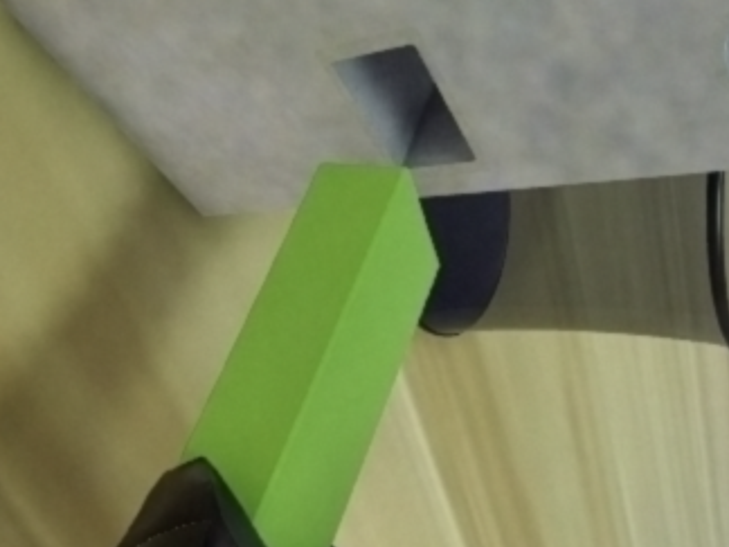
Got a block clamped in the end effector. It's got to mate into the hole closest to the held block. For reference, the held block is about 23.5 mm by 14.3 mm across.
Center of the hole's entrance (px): [405, 113]
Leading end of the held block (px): [383, 214]
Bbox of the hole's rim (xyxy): [329, 43, 477, 169]
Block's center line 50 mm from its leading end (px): [260, 503]
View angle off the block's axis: 56°
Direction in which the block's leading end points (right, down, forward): [0.37, -0.86, 0.35]
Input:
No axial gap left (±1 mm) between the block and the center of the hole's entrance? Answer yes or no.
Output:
No
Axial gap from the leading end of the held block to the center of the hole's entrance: 16.7 mm
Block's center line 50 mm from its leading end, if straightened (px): [262, 505]
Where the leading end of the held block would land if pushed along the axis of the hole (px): [417, 133]
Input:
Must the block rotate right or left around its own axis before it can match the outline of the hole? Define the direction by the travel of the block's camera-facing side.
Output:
Left
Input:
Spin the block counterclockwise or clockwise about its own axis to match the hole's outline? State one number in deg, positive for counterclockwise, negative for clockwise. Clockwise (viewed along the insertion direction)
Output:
13
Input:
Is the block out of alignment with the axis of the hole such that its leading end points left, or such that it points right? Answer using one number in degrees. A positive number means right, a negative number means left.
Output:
0
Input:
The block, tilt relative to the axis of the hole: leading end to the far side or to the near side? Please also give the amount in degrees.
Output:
Far side, 1°
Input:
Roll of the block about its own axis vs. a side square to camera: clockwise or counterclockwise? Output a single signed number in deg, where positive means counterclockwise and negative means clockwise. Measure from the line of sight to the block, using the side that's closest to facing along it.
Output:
29
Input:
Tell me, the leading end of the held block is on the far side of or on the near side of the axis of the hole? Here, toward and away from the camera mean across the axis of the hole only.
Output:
Far side
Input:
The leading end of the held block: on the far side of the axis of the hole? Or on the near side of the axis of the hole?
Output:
Far side
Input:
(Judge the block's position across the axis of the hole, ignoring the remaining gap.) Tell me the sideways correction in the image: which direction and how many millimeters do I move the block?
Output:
Left, 3.0 mm
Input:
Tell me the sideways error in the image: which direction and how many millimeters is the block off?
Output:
Right, 3.0 mm
